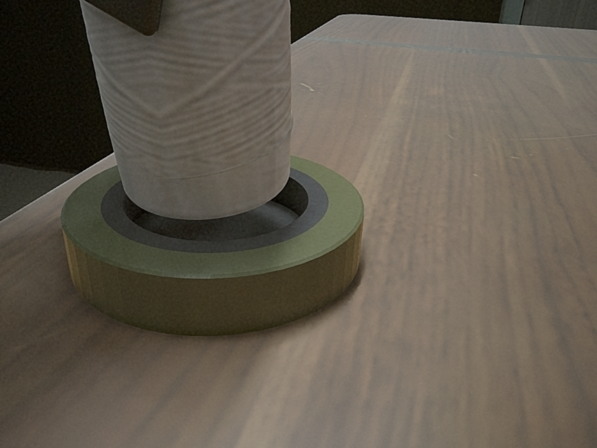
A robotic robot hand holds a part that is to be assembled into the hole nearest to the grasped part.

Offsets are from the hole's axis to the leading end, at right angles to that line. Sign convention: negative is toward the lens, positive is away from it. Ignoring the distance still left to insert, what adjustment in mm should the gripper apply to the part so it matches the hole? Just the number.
-1
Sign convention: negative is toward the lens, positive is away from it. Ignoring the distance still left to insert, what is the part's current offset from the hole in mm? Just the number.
1
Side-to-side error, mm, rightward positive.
-2 mm
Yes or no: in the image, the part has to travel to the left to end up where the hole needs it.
No
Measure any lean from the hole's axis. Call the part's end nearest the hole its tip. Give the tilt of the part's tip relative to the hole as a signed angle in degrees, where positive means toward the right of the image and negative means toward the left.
+3.5°
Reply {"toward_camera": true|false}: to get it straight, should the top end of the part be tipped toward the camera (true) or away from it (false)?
{"toward_camera": false}
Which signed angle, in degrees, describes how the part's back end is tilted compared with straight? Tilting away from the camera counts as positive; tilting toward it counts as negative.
-3.5°
